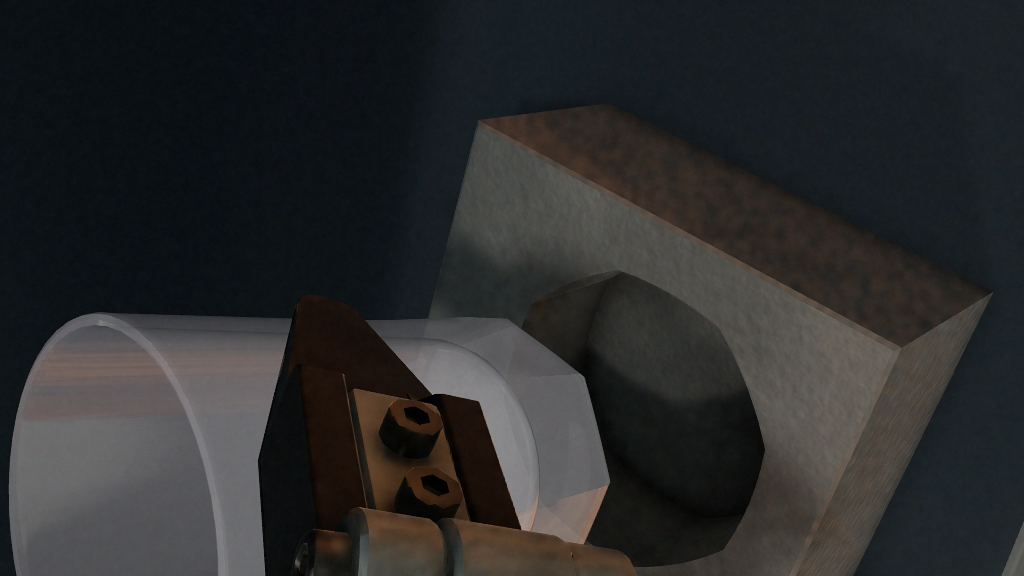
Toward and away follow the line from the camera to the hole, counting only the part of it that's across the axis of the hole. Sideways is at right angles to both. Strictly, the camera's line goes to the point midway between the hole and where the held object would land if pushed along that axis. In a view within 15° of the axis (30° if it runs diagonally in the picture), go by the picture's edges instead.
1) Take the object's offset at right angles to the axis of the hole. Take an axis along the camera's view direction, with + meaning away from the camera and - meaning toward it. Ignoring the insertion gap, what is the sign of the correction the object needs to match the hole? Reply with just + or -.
-

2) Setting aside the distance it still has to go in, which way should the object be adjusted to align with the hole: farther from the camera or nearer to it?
Nearer

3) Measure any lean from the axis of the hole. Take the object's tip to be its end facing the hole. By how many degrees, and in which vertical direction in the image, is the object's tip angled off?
10° down

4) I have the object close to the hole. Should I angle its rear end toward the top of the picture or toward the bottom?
Bottom
